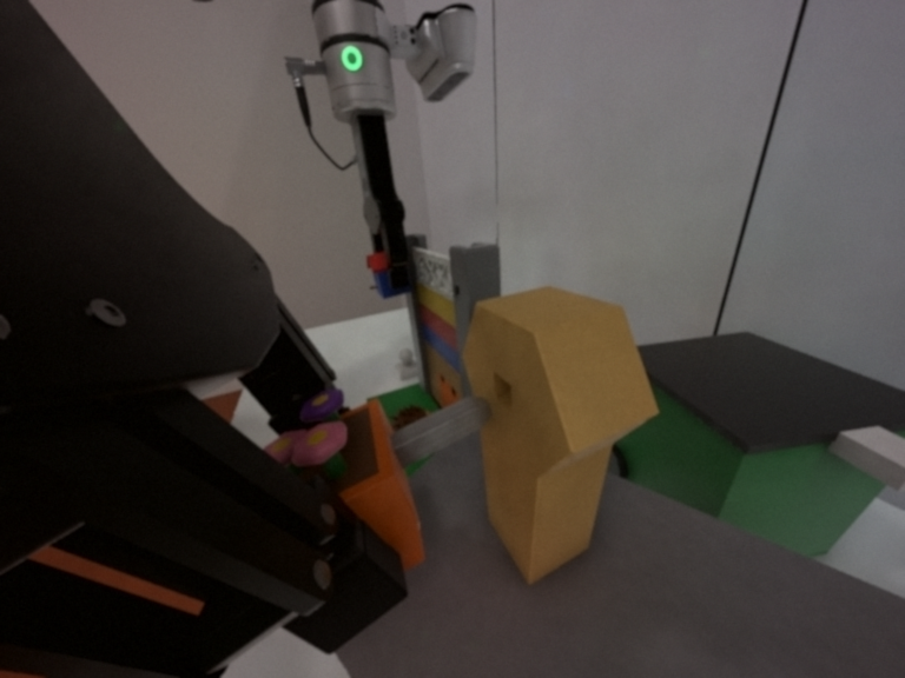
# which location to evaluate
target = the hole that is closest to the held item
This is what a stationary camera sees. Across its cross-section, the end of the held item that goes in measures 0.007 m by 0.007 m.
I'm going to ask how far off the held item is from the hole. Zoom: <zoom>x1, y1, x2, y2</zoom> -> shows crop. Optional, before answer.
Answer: <zoom>400, 310, 560, 470</zoom>
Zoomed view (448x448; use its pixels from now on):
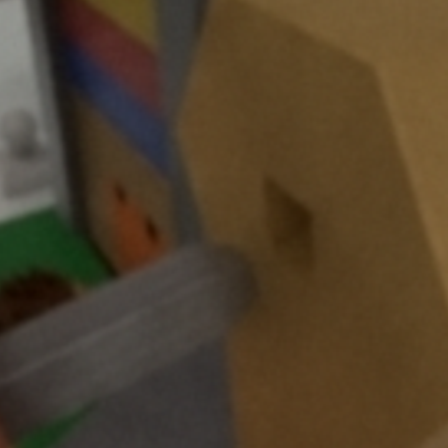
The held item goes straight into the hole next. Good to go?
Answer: No. Swing the held item's back end 6° up in the image and 10° closer to the camera, pivoting on its leading end. Turn it 6° clockwise, as seen from its back end. Shift the held item 2.0 mm up in the image and 8.5 mm closer to the camera. Then guide it straight in.
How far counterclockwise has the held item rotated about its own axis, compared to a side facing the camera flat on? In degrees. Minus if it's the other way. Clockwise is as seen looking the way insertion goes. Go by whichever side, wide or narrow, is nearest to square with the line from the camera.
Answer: -36
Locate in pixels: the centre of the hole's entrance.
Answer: (288, 230)
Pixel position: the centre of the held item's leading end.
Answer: (247, 267)
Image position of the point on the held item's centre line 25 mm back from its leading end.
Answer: (19, 382)
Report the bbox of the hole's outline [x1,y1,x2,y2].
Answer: [263, 171, 314, 291]
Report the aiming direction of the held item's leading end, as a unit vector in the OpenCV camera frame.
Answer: [0.90, -0.39, 0.21]
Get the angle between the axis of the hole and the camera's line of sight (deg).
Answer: 64°
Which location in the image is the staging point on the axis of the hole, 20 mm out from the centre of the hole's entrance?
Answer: (89, 300)
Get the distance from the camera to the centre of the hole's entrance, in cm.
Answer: 8.2 cm
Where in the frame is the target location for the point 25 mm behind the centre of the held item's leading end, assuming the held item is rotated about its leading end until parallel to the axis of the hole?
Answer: (10, 354)
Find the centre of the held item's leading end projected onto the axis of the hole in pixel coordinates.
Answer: (272, 235)
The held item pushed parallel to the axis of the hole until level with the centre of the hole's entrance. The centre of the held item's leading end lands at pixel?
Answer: (261, 262)
